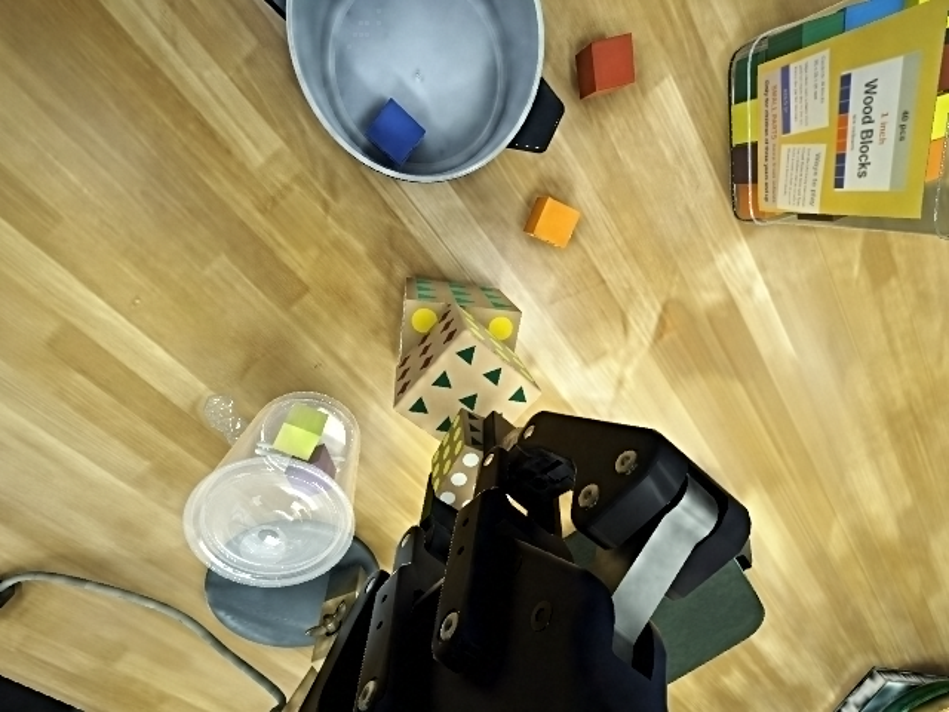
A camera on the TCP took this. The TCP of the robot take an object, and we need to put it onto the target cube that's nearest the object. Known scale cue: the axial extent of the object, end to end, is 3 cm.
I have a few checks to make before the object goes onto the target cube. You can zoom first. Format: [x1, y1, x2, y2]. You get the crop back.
[290, 250, 560, 520]
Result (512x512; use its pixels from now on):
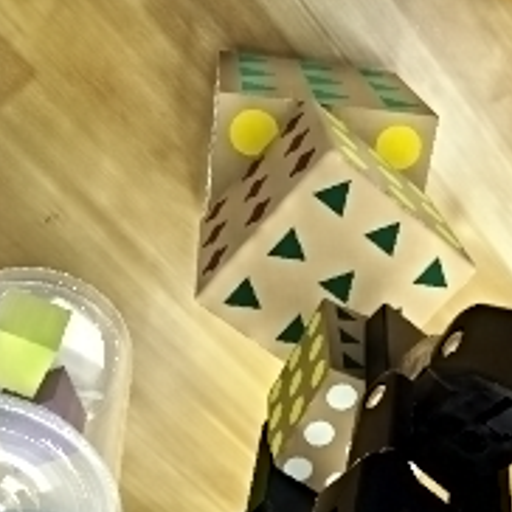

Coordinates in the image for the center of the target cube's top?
[339, 286]

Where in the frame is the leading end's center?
[349, 368]

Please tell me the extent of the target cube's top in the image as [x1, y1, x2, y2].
[192, 147, 480, 407]

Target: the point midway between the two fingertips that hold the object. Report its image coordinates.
[354, 387]

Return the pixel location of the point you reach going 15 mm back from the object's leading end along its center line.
[355, 406]

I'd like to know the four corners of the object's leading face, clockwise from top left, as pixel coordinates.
[323, 296], [432, 343], [374, 435], [267, 394]

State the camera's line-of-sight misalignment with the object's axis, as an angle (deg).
34°

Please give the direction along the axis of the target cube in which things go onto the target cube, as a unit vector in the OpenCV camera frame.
[-0.15, -0.35, 0.92]

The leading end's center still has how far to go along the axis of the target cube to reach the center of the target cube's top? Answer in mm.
21.7 mm

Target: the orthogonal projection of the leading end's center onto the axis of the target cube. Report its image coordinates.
[352, 327]

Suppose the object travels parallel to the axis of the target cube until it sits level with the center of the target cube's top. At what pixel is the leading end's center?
[337, 323]

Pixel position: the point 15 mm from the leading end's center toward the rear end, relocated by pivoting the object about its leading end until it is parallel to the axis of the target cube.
[359, 405]

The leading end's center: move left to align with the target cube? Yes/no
no

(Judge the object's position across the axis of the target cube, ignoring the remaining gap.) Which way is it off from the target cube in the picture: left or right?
Left

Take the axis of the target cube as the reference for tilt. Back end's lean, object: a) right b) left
b

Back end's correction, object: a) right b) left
a

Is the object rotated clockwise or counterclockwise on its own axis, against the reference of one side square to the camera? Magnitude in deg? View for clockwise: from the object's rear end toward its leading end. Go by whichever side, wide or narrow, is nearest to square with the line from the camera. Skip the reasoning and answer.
clockwise, 35°

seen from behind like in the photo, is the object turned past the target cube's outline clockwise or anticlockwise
anticlockwise

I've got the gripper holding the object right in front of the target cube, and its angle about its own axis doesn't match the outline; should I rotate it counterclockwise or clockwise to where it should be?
Rotate it 15° clockwise.

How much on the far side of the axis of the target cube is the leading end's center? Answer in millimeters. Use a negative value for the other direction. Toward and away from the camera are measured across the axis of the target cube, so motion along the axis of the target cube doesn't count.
+10.7

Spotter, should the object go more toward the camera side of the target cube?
Yes

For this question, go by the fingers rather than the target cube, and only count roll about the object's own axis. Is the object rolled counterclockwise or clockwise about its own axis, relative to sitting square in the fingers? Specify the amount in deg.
counterclockwise, 14°
